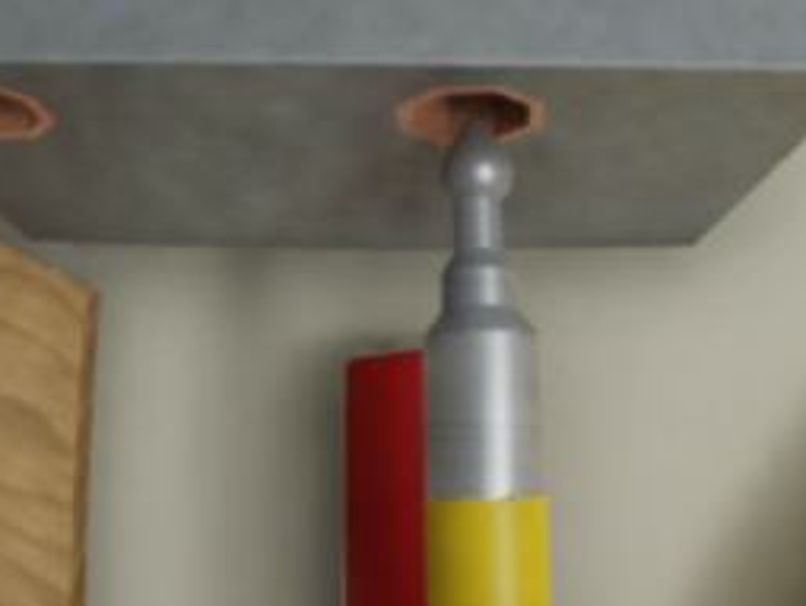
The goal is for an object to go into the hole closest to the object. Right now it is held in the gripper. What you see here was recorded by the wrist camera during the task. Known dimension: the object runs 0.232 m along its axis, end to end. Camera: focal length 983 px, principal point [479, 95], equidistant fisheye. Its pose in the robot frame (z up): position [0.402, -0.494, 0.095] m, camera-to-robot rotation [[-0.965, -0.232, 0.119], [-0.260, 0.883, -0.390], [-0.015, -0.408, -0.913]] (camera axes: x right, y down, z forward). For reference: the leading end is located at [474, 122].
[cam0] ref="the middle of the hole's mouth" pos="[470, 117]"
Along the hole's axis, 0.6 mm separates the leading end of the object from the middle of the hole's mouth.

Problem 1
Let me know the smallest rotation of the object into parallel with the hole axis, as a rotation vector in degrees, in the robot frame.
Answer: [3, 1, 0]
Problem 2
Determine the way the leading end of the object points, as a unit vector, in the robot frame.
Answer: [0.29, -0.96, 0.05]
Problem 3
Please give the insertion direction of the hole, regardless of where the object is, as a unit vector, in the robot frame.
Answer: [0.29, -0.96, 0.00]
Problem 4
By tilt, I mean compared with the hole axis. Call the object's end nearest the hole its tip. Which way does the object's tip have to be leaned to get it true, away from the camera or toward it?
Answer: Away
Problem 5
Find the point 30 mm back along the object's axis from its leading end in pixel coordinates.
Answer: [485, 494]
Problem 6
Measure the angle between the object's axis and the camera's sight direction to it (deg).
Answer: 70.5°
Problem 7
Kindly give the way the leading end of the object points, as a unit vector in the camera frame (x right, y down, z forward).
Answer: [-0.03, -0.93, 0.36]
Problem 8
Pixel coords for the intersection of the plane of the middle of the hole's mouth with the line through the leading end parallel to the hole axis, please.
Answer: [474, 115]
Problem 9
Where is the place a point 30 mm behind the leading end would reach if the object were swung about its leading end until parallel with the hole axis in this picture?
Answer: [486, 494]
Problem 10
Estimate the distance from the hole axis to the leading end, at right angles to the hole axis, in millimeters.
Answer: 1 mm
